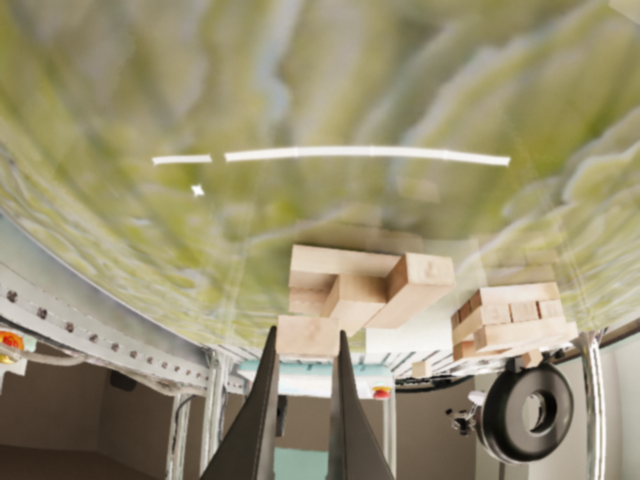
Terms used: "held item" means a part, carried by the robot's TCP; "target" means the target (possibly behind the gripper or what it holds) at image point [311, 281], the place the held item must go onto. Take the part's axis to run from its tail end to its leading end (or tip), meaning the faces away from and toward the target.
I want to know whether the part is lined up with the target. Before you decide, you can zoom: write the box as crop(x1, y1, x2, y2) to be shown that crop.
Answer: crop(280, 230, 410, 360)
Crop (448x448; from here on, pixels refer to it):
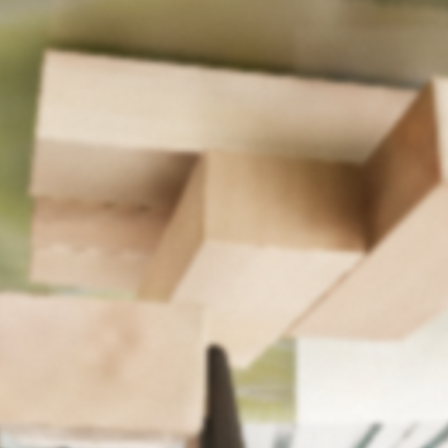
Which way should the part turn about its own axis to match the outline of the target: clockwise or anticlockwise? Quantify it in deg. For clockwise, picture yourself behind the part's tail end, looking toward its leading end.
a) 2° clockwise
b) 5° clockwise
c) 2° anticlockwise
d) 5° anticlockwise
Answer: b
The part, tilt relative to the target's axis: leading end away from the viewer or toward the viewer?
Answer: Toward
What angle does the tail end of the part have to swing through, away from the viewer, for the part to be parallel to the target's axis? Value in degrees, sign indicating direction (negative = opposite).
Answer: -6
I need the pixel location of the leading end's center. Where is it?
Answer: [97, 342]
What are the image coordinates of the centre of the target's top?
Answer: [109, 176]
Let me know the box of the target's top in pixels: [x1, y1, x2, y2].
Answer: [25, 134, 203, 212]
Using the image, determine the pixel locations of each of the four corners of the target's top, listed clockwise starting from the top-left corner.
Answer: [33, 134], [203, 153], [174, 212], [25, 197]
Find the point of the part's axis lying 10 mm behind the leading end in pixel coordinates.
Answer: [93, 409]
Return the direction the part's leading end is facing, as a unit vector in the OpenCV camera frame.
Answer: [0.05, -0.90, 0.42]
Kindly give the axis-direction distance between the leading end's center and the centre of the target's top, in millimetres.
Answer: 26.9 mm
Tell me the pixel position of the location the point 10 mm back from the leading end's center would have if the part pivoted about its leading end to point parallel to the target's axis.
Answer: [93, 408]
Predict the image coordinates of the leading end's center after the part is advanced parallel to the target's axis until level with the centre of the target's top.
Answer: [109, 175]
